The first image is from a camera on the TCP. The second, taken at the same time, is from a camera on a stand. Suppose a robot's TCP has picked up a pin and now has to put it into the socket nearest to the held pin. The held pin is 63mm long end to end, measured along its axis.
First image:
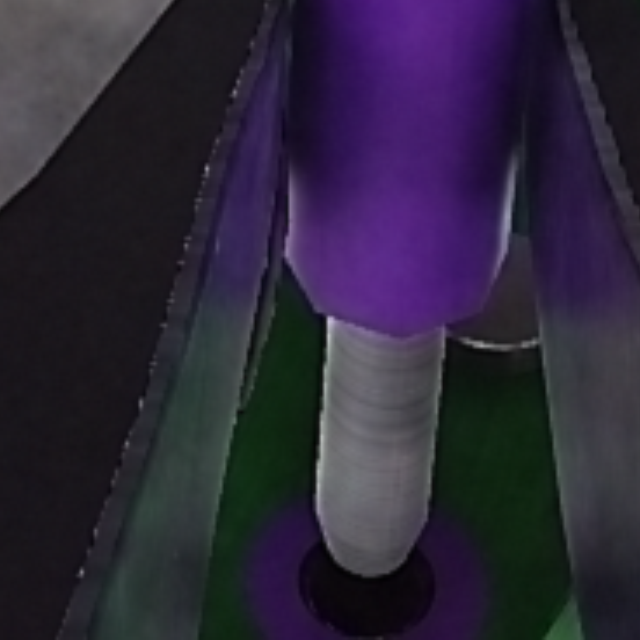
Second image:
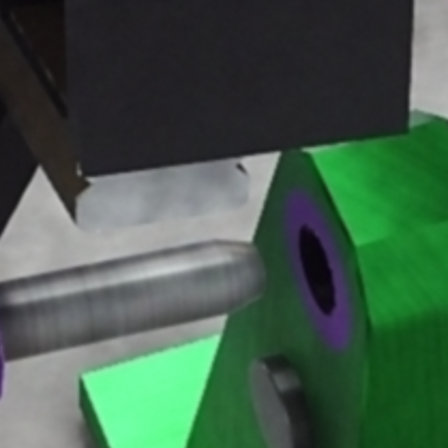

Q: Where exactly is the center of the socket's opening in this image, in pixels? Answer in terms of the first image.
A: (366,583)
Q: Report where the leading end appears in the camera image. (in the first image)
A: (368,542)
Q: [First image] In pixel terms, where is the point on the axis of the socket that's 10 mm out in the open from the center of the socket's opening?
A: (374,480)
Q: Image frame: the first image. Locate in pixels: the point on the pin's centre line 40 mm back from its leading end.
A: (404,130)
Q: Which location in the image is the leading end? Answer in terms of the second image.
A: (256,269)
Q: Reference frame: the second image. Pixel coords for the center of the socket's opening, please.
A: (318,270)
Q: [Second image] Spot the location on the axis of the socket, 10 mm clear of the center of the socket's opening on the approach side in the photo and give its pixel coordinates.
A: (230,296)
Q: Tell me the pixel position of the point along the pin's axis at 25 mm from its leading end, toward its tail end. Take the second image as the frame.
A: (22,318)
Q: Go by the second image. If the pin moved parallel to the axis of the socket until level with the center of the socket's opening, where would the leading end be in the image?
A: (317,250)
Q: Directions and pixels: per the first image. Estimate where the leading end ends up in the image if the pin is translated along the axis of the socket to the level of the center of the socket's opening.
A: (363,614)
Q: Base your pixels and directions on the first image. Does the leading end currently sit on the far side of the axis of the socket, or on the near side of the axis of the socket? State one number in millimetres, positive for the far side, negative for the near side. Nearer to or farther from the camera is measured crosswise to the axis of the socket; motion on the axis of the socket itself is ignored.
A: -2.8
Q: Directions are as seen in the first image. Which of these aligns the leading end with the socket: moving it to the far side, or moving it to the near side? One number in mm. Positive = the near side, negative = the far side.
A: -2.8
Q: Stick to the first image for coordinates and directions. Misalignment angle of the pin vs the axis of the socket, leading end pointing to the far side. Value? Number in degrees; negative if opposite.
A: 6
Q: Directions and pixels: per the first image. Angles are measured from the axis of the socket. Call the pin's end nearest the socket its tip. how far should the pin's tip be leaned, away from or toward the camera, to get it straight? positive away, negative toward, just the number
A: -6°
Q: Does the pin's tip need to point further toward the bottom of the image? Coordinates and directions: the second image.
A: No
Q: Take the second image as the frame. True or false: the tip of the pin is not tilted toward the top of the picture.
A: True
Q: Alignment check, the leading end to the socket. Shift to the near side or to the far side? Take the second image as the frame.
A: far side
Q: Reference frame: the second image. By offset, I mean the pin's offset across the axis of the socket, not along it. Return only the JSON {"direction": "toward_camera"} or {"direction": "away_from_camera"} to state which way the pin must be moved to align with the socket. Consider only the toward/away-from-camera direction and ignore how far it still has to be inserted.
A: {"direction": "away_from_camera"}
